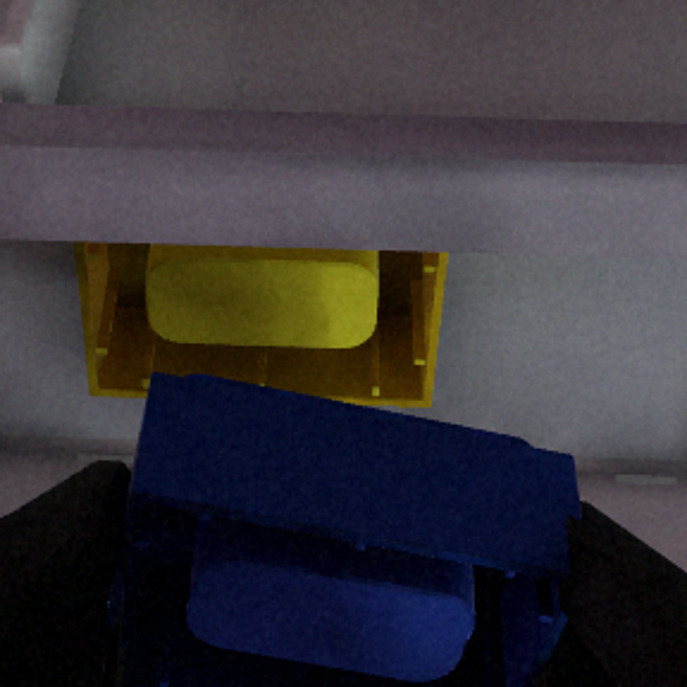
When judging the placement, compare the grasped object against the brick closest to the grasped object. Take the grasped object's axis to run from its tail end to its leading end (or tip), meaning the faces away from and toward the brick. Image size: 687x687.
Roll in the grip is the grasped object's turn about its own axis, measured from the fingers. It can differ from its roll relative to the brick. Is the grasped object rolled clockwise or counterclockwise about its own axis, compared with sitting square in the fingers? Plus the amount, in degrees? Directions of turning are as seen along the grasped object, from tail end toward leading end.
Clockwise, 8.2°

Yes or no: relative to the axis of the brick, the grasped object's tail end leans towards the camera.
Yes

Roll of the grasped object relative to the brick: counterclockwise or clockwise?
Clockwise

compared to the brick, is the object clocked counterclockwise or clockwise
clockwise

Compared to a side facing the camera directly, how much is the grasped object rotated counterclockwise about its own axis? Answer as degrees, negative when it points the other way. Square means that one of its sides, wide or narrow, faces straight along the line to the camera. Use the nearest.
-12.1

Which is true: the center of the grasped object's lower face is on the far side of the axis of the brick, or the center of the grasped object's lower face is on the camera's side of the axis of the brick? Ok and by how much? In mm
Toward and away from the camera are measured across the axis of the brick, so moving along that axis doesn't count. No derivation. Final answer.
Camera's side, 0.6 mm

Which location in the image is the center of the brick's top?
(260, 315)

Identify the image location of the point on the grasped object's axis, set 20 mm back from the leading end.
(330, 611)

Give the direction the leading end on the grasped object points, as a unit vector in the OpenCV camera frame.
[0.03, -0.69, 0.72]

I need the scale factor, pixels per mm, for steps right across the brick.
7.6

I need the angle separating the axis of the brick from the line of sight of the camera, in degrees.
40.3°

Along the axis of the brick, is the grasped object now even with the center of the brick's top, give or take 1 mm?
No

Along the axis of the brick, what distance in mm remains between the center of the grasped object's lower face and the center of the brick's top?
31.5 mm

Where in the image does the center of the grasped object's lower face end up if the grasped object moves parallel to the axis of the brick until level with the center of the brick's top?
(337, 315)
